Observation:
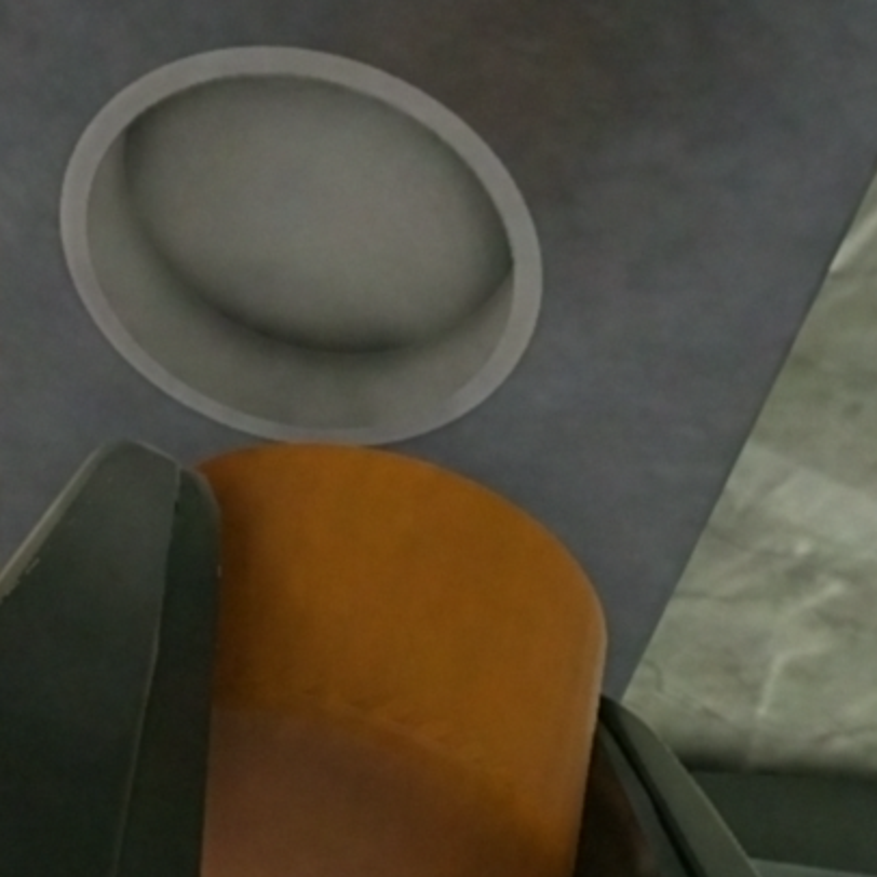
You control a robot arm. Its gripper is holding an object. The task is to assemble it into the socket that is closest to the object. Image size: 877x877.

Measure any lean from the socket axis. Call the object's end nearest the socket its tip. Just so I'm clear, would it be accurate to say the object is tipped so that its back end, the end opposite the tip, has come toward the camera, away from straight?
No

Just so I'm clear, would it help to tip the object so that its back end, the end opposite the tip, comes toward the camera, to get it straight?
Yes

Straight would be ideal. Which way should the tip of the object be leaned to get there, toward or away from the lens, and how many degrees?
Away from the lens, 3°

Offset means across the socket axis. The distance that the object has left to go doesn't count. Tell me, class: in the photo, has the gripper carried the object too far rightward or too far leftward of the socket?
It has carried it too far rightward.

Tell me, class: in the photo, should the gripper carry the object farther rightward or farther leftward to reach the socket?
It should carry it farther leftward.

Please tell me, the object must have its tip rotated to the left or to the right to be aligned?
To the left.

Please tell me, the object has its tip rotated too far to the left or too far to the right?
Too far to the right.

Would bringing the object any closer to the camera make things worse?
No
